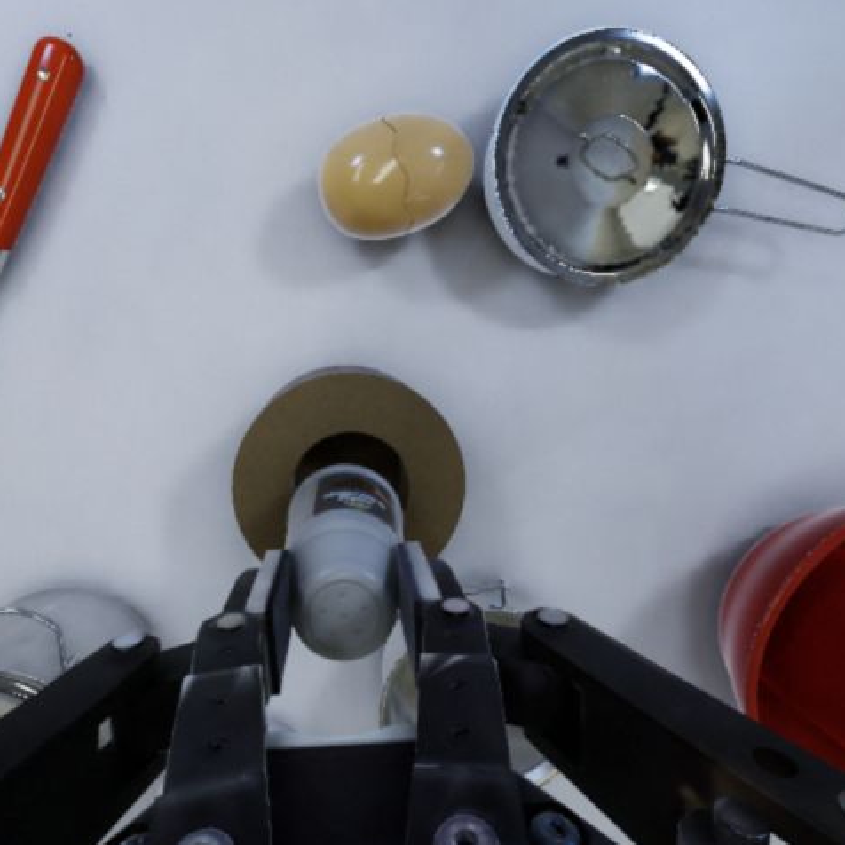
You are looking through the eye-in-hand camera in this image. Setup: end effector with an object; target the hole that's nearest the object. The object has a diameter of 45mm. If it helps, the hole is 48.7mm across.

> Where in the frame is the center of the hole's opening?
(350, 489)
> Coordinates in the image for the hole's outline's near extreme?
(342, 432)
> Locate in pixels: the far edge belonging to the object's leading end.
(353, 571)
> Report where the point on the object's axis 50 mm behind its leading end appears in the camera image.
(344, 576)
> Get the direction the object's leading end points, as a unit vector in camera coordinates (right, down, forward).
[-0.02, -0.14, 0.99]
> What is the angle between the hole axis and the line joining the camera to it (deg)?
18.4 degrees
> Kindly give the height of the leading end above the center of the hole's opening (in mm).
10 mm
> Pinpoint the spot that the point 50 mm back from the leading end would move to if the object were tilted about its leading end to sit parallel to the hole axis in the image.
(352, 580)
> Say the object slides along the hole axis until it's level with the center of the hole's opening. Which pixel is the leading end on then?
(344, 510)
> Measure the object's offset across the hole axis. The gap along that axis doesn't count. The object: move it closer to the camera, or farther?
Closer
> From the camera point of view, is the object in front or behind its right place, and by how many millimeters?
Behind, 8 mm
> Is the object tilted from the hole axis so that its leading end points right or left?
Right
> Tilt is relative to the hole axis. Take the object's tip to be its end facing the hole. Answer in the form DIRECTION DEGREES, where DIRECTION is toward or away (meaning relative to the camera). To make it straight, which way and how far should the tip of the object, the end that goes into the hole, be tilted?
toward 1.7
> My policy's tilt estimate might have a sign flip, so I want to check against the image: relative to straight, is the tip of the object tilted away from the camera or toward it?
The tip is tilted away from the camera.
